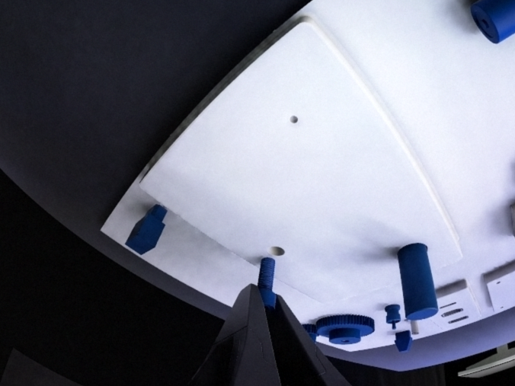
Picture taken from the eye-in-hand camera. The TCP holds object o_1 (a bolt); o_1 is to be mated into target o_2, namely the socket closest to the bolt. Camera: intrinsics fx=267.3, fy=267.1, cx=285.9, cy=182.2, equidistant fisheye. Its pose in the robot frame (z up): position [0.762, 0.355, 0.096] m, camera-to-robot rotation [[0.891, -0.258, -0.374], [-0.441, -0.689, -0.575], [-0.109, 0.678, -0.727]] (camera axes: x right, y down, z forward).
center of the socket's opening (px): x=276, y=251
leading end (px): x=268, y=261
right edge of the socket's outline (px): x=284, y=252
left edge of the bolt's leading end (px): x=261, y=260
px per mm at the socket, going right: 1.9
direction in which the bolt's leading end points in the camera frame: [0.07, -0.67, 0.74]
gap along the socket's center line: 0.7 mm
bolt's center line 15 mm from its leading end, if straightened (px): x=264, y=284
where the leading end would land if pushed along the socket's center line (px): x=268, y=259

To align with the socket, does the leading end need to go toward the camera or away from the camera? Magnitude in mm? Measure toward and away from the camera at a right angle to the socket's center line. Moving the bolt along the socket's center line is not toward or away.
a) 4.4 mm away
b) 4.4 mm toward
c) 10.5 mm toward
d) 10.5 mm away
c

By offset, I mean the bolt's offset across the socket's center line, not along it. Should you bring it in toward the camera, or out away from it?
In toward the camera

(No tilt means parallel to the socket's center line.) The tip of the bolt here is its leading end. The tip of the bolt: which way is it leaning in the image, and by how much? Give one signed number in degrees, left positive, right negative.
2°

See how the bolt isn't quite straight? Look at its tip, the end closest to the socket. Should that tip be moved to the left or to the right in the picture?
Right

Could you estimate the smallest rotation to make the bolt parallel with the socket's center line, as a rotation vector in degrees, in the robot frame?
[0, -2, 0]

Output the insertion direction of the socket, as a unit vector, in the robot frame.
[0.00, 0.00, -1.00]

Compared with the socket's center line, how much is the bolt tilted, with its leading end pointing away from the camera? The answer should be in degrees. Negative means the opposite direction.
1

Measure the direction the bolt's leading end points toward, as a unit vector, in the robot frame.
[-0.04, 0.00, -1.00]

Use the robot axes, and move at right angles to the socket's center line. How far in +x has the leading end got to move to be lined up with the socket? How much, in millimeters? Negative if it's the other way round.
8.6
